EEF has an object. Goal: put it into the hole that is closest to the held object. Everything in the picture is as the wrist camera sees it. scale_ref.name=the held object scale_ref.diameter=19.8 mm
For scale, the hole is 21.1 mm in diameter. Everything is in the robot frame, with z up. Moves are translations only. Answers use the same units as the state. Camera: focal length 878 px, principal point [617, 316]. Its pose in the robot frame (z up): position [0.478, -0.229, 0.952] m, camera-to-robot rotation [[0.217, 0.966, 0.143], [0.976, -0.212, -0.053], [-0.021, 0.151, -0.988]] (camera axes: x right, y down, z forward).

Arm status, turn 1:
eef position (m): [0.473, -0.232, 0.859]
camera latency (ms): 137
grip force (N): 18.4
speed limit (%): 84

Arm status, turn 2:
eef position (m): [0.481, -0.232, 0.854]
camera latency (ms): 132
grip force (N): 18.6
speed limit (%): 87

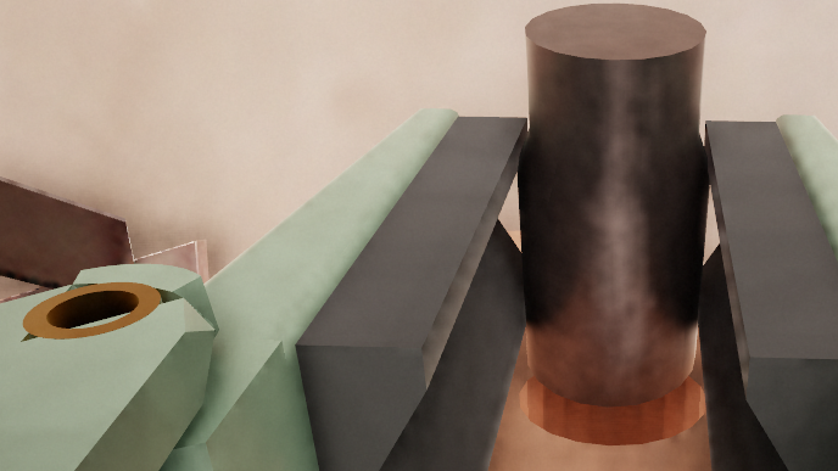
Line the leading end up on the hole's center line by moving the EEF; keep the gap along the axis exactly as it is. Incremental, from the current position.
[0.001, 0.000, 0.006]
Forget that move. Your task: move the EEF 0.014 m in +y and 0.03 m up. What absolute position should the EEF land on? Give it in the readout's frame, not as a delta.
[0.481, -0.218, 0.884]
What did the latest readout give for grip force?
18.6 N
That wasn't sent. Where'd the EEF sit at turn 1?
[0.473, -0.232, 0.859]
